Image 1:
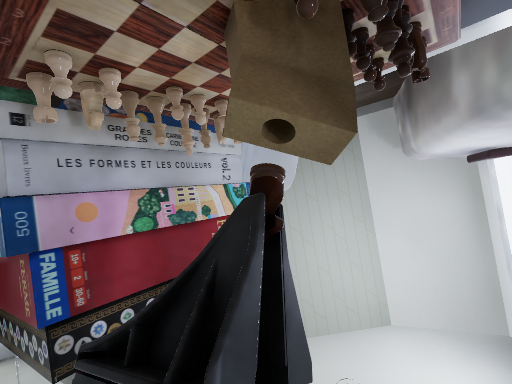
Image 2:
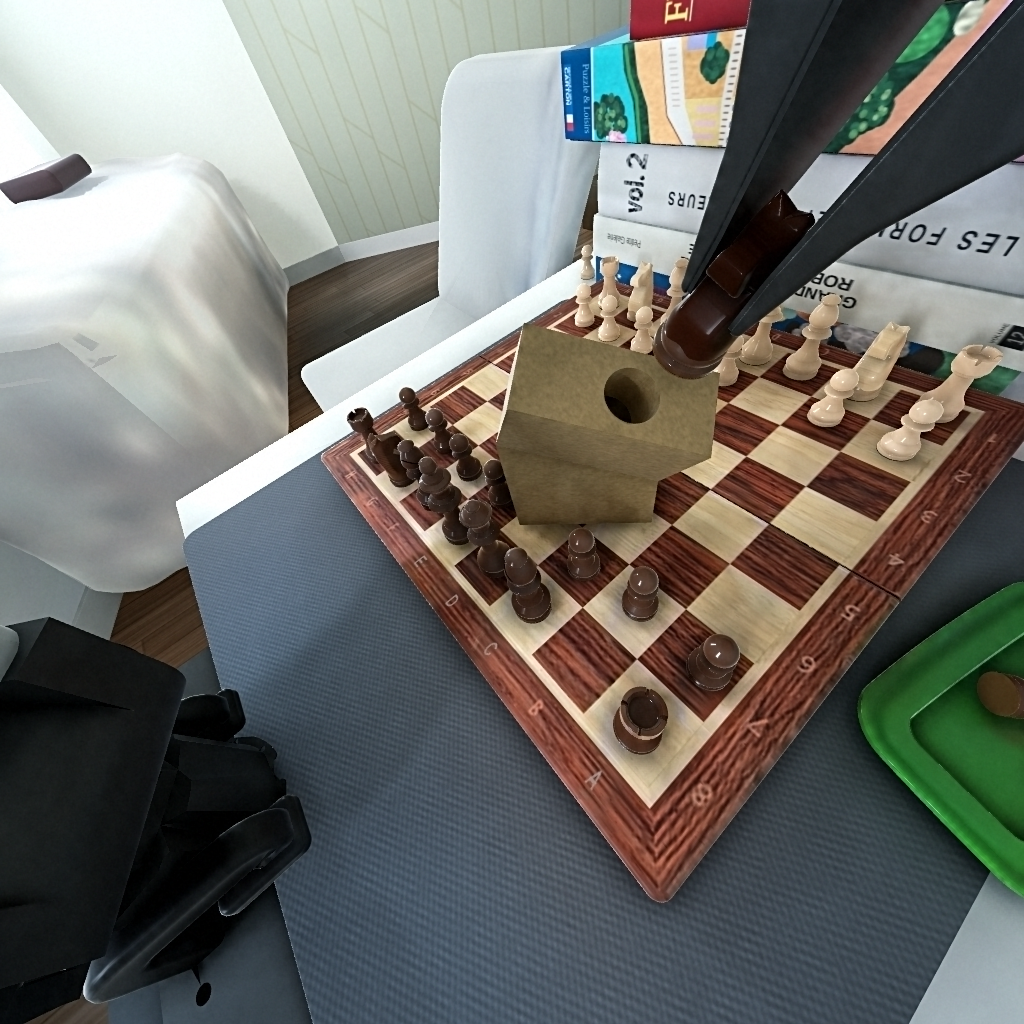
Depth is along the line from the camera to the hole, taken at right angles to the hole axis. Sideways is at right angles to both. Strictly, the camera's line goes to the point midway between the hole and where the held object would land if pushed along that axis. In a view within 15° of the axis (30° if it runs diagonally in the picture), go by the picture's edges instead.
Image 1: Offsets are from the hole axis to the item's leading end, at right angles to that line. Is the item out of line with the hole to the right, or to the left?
left
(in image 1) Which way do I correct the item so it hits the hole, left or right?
right
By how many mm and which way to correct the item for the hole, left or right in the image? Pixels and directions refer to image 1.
2.2 mm right
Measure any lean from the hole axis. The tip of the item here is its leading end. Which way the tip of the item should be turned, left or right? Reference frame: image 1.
It should be turned to the right.
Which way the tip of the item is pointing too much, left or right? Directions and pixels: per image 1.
It points too much to the left.
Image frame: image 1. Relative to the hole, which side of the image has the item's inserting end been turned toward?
Left
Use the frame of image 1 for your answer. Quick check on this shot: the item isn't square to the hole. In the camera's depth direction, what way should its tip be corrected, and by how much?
Away from the camera, 7°
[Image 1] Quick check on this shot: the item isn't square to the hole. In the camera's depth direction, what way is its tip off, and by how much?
Toward the camera, 7°
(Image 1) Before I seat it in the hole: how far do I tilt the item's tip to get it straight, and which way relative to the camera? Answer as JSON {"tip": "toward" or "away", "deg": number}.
{"tip": "away", "deg": 7}
